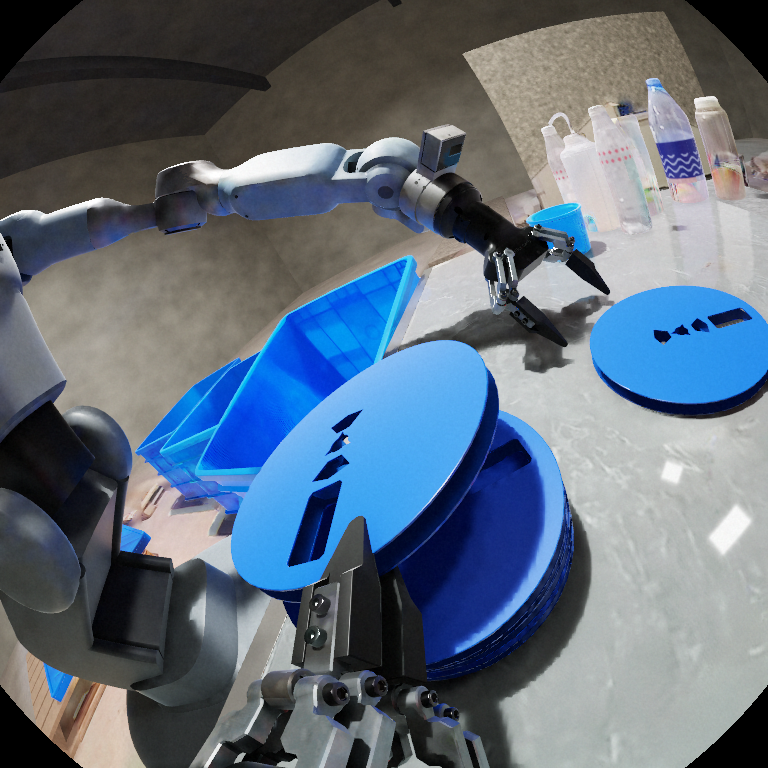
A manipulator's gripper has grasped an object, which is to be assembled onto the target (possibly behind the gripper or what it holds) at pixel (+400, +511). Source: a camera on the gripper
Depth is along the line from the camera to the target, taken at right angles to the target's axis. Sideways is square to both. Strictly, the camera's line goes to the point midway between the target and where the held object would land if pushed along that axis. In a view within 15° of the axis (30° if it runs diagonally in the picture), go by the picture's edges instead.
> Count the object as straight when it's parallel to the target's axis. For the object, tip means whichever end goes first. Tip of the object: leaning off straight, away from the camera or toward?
Toward
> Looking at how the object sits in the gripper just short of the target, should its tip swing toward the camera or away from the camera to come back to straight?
Its tip should swing 7.0° away from the camera.
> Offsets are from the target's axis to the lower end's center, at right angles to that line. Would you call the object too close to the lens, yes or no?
No
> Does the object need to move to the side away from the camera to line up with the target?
No
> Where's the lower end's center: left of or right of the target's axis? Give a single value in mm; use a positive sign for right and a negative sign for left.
-2
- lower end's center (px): (352, 457)
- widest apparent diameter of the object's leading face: 316 px
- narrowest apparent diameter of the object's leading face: 159 px
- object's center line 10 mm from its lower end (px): (341, 445)
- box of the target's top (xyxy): [278, 404, 564, 670]
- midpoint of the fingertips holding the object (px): (368, 524)
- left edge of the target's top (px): (280, 599)
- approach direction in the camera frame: [0.48, 0.76, 0.44]
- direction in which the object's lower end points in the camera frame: [0.59, 0.73, 0.34]
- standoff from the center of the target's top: 33 mm
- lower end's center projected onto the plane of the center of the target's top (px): (380, 491)
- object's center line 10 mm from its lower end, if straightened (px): (342, 445)
